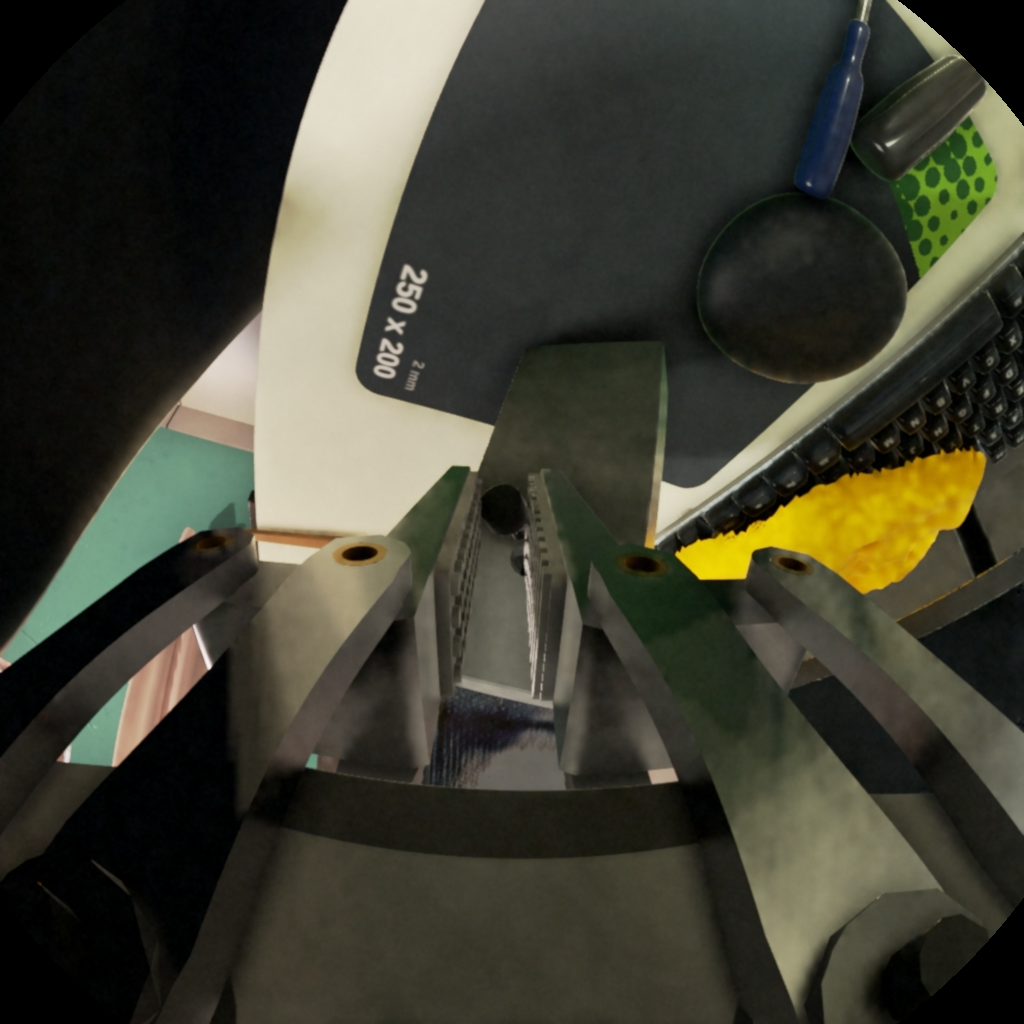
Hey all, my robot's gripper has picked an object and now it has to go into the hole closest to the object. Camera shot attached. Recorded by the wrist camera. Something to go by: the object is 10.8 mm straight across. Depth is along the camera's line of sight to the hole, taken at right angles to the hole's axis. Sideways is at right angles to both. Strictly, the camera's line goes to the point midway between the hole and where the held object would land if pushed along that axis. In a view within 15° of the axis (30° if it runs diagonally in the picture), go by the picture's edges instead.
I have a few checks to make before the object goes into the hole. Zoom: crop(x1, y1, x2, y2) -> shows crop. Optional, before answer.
crop(450, 480, 570, 600)
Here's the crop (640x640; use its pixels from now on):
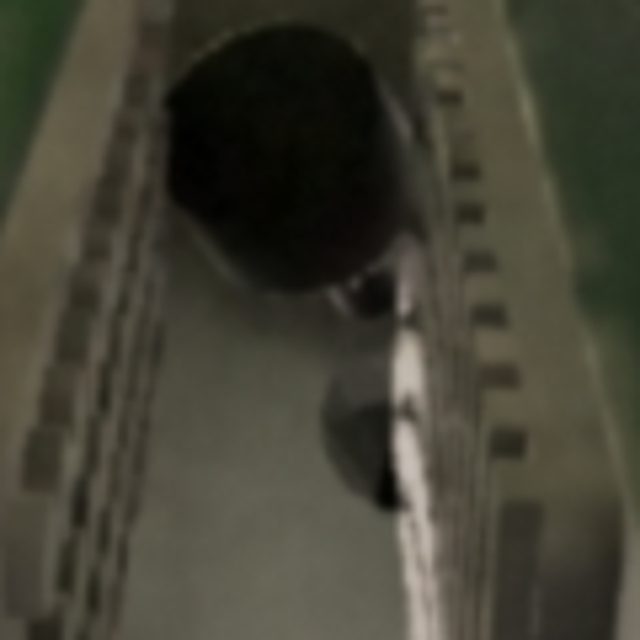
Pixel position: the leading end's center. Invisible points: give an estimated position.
(373, 295)
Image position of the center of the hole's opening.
(433, 406)
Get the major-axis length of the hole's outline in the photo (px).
239 px
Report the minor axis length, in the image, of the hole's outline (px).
201 px
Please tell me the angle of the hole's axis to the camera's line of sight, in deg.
31.5 deg
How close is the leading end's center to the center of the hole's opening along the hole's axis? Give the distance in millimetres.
4 mm
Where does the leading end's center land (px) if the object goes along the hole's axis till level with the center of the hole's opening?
(396, 335)
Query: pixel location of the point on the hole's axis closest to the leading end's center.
(411, 369)
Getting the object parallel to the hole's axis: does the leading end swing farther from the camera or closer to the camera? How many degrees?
farther, 1.1 deg
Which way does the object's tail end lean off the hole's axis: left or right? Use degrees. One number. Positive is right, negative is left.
-0.8
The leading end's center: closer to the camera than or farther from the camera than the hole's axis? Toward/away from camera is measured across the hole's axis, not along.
farther
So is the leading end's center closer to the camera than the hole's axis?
no
